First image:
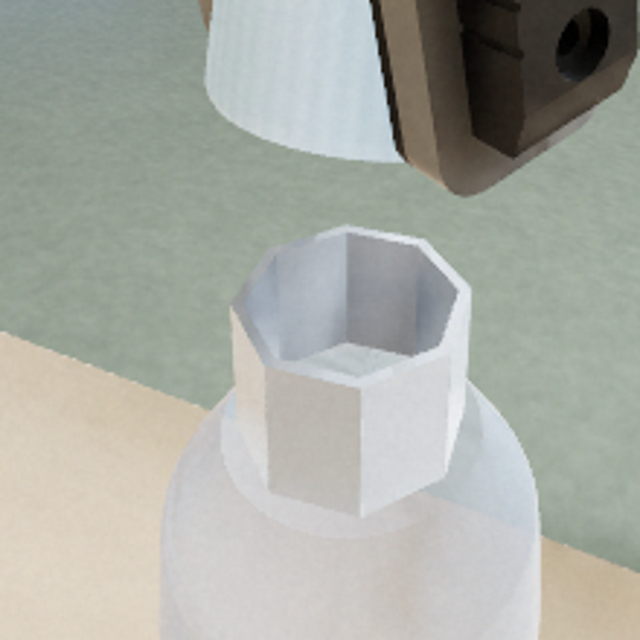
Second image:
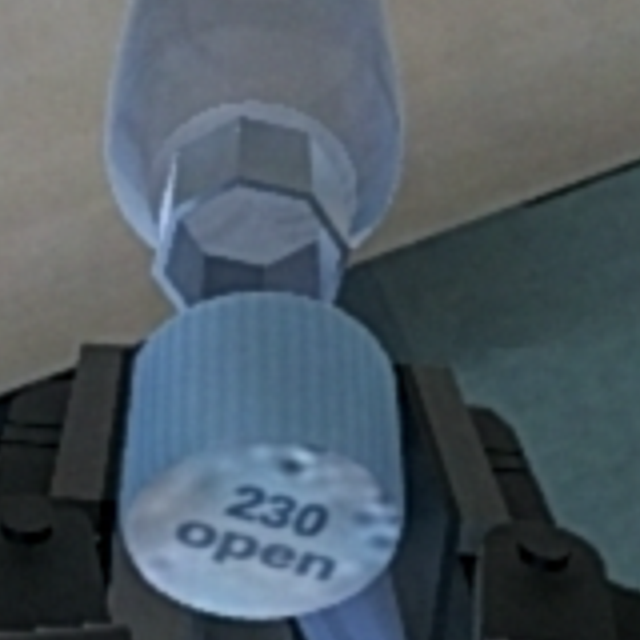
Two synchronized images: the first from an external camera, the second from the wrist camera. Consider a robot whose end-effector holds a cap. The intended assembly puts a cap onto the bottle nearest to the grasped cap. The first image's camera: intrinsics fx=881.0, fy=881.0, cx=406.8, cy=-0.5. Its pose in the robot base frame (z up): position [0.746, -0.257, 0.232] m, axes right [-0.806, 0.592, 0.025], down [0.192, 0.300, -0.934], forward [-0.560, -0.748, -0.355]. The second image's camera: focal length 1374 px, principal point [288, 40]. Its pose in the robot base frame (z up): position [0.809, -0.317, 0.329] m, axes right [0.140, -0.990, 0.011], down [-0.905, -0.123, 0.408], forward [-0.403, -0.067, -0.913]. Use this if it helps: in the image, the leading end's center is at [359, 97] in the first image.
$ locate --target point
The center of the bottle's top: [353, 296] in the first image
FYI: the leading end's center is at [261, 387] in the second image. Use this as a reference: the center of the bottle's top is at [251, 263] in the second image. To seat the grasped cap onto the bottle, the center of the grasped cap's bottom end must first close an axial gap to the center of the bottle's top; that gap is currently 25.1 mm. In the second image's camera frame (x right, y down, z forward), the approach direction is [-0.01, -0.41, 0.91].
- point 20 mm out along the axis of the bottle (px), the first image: [353, 149]
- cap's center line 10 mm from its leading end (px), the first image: [369, 11]
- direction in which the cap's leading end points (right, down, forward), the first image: [-0.12, 0.96, 0.25]
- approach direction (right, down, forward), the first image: [-0.02, 0.93, 0.36]
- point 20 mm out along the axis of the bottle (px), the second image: [249, 348]
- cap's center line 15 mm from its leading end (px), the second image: [262, 482]
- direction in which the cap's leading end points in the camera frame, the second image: [-0.02, -0.54, 0.84]
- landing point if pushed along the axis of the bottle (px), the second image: [262, 276]
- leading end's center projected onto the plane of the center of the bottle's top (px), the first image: [358, 281]
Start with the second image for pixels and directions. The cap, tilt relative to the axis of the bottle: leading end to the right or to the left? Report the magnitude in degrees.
1 deg left
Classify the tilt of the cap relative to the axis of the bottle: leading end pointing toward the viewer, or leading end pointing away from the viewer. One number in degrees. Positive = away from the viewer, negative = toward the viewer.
-8
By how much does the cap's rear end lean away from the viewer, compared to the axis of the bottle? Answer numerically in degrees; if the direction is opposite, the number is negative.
8
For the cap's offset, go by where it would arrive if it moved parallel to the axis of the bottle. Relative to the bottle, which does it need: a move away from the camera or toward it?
toward
